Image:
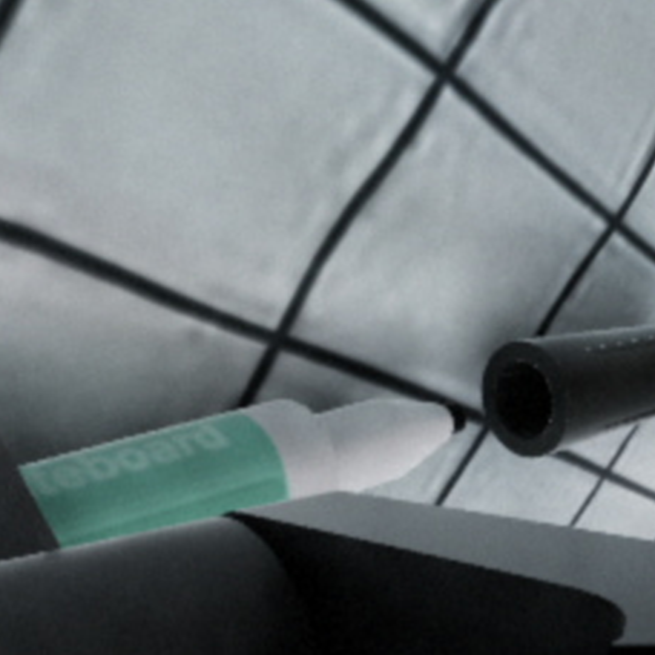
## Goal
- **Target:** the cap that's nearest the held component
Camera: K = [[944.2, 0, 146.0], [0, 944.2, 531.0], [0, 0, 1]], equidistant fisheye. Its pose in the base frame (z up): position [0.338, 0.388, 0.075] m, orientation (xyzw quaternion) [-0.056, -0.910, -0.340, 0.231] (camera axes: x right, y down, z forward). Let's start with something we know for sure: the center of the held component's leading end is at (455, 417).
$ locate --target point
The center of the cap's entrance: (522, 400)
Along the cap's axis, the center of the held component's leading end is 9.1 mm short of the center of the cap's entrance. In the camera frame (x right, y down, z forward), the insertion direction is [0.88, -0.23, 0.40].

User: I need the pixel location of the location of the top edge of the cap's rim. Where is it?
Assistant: (513, 362)

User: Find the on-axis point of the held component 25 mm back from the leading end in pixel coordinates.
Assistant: (311, 460)

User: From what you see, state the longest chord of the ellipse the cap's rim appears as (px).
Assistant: 77

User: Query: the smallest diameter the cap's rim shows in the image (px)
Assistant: 55

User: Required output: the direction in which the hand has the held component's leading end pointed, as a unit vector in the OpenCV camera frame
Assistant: [0.85, -0.27, 0.45]

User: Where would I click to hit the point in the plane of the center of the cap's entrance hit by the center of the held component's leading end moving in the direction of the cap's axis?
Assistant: (502, 406)

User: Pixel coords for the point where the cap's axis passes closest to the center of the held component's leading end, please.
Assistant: (476, 410)

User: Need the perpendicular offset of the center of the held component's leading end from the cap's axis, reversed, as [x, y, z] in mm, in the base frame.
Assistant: [-0.1, -2.8, 2.9]

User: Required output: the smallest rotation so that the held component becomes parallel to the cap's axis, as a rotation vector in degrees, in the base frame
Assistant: [0, 4, 0]

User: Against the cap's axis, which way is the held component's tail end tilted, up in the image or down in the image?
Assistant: Down

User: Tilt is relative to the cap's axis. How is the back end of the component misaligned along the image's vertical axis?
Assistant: Tilted down

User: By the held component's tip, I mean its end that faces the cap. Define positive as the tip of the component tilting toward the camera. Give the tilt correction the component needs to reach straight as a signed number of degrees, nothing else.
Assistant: 3

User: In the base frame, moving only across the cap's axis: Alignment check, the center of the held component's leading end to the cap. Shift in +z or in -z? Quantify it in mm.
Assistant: 2.9 mm +z

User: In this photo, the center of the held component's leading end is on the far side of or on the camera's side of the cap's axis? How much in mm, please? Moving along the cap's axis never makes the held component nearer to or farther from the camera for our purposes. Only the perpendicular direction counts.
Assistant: 4.0 mm to the far side

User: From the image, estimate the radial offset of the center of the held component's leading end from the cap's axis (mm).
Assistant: 4.0
